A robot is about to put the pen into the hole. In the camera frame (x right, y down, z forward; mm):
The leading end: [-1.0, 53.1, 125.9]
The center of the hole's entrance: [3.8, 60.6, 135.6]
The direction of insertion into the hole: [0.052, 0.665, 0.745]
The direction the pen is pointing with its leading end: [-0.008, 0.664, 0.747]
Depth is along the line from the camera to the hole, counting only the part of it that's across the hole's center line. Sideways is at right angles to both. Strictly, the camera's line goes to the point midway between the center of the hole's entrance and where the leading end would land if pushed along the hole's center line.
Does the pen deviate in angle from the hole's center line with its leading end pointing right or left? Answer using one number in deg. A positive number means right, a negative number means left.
-3
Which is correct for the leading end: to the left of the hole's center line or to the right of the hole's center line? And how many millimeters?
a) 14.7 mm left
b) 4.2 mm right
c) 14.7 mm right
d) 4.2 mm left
d
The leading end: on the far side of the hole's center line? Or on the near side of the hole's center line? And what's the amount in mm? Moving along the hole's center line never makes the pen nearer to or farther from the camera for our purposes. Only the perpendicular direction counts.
near side, 0.3 mm
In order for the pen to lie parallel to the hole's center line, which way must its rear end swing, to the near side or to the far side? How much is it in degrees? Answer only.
far side, 1°
